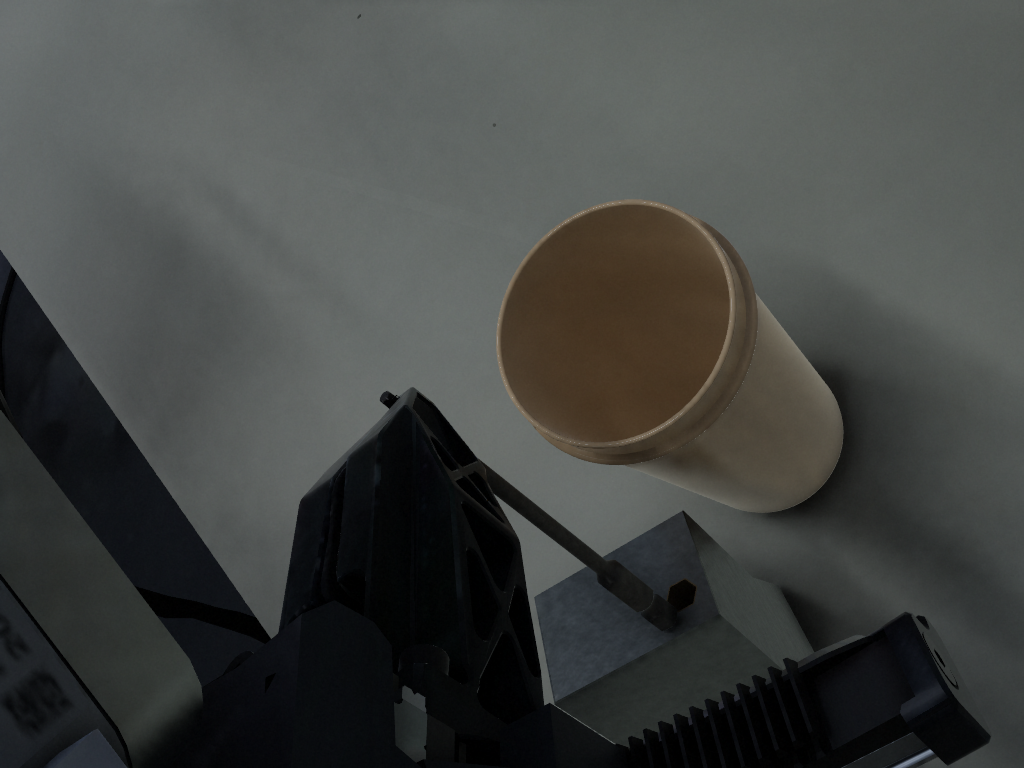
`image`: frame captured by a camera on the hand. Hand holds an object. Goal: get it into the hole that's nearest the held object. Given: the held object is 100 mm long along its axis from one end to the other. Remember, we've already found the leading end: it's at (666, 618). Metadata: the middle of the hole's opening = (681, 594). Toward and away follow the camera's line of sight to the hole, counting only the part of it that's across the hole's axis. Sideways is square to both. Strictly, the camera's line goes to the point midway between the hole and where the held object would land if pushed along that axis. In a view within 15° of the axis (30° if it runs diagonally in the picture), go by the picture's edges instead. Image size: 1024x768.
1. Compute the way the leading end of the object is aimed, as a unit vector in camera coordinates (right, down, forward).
[0.59, 0.53, 0.60]
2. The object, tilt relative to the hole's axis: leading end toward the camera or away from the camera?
Away
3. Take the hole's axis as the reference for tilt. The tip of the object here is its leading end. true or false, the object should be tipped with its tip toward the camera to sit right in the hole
true
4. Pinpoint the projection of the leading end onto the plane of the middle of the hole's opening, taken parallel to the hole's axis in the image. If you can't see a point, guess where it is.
(668, 620)
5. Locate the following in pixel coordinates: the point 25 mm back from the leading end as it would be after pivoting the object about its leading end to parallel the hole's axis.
(609, 571)
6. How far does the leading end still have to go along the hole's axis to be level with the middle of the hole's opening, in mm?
1 mm
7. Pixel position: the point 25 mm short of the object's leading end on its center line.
(610, 574)
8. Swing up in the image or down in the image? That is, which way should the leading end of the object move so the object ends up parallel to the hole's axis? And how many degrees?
Down, 1°
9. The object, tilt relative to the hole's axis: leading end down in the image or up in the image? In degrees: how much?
Up, 1°
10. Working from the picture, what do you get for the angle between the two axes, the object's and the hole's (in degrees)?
2°
